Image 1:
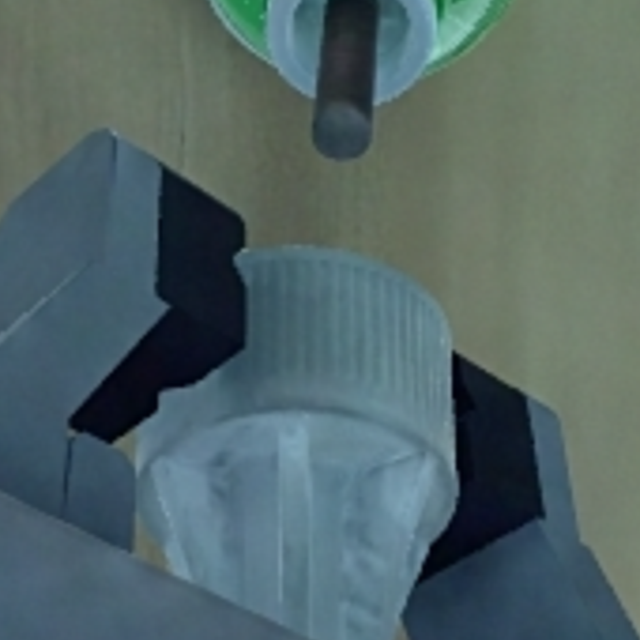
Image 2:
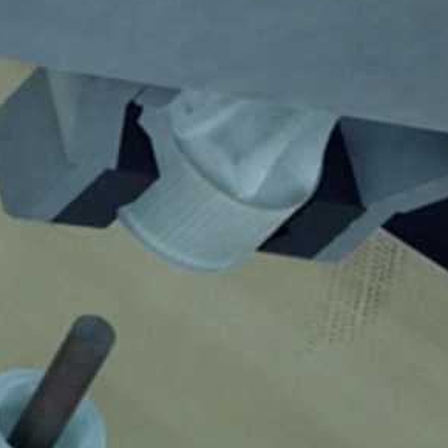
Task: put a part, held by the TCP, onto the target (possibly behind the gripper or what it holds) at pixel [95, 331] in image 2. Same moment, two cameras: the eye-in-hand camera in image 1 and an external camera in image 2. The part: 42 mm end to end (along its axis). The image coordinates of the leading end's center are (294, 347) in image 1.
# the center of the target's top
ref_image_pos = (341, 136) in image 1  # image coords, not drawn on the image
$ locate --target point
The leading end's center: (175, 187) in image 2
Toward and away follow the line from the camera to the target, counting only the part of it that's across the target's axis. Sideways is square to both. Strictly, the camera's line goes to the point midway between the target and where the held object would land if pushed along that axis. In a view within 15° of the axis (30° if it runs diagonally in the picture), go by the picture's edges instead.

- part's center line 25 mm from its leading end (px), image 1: (297, 582)
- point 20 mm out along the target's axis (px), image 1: (332, 239)
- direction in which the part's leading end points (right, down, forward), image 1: [-0.01, -0.74, 0.67]
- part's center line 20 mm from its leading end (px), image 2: (254, 114)
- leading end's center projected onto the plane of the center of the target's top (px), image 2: (86, 341)
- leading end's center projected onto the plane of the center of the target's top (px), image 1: (317, 135)

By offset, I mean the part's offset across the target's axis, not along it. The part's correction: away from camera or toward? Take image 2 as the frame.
Away from the camera.

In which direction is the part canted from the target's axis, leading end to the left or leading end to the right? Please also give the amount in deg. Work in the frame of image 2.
left, 13°

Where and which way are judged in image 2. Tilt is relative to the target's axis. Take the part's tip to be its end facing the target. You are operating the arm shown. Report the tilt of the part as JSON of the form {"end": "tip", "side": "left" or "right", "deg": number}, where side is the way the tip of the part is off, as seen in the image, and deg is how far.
{"end": "tip", "side": "left", "deg": 13}

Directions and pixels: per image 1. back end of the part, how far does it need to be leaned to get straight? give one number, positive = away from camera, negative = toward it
-12°

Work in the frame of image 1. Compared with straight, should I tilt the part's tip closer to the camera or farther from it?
Farther from the camera.
